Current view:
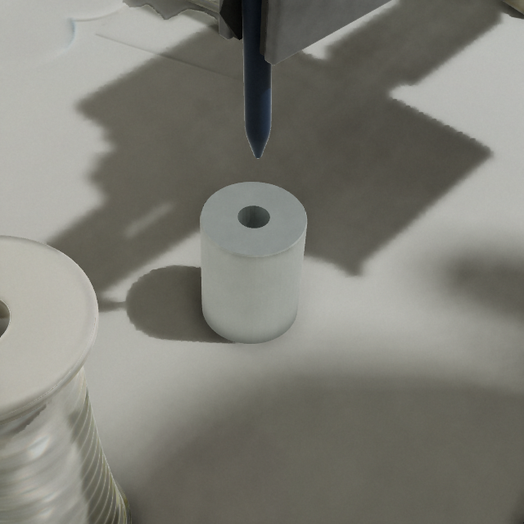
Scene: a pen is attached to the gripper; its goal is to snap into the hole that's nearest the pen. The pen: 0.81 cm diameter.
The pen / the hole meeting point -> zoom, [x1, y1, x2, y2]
[160, 30, 390, 260]
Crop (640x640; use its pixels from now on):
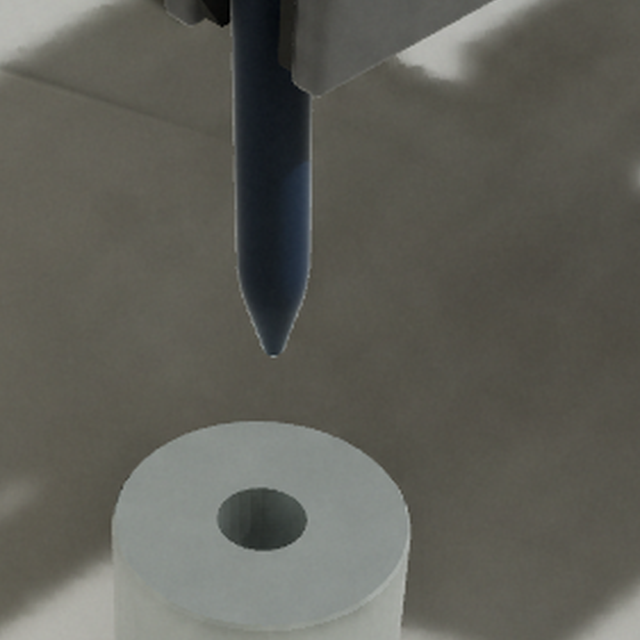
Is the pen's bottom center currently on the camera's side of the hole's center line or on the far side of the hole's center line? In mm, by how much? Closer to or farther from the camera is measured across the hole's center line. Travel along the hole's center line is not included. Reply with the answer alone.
3.1 mm to the camera's side
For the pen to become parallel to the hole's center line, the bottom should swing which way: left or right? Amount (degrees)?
2° left
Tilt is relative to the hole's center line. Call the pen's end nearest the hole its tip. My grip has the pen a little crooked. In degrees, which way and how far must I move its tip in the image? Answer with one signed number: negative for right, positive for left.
2°
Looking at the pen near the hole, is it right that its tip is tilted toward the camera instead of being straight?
No
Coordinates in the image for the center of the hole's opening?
(261, 518)
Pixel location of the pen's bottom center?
(273, 358)
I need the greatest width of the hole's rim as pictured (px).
91
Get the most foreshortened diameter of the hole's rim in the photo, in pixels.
63
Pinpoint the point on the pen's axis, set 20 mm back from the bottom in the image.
(273, 222)
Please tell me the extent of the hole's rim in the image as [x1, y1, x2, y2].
[216, 487, 307, 550]
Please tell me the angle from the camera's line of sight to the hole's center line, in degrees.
46
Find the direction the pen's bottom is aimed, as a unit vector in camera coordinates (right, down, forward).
[0.00, 0.64, 0.77]
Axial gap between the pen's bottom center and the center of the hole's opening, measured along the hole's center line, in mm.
28.7 mm
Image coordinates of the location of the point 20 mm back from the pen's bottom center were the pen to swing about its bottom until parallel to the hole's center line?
(280, 215)
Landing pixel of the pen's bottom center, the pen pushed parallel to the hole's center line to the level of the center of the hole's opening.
(265, 536)
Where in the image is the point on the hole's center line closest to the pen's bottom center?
(269, 340)
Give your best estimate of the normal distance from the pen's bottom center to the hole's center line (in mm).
3.1
